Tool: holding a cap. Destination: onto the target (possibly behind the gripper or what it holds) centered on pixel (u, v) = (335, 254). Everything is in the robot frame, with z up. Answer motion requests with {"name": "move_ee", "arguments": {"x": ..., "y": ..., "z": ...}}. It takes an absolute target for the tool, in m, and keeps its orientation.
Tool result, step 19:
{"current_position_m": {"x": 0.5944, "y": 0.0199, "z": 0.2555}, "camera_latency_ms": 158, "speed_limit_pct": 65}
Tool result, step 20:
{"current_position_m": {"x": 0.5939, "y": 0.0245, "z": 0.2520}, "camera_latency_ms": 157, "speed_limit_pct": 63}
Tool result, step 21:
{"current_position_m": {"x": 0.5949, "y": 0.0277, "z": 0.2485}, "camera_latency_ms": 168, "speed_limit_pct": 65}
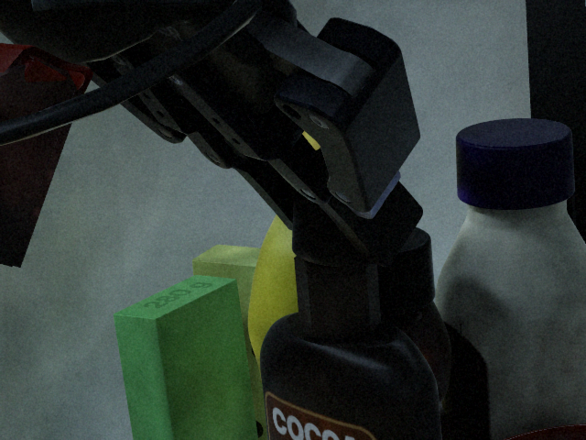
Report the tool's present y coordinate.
0.0277
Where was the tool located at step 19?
{"x": 0.5944, "y": 0.0199, "z": 0.2555}
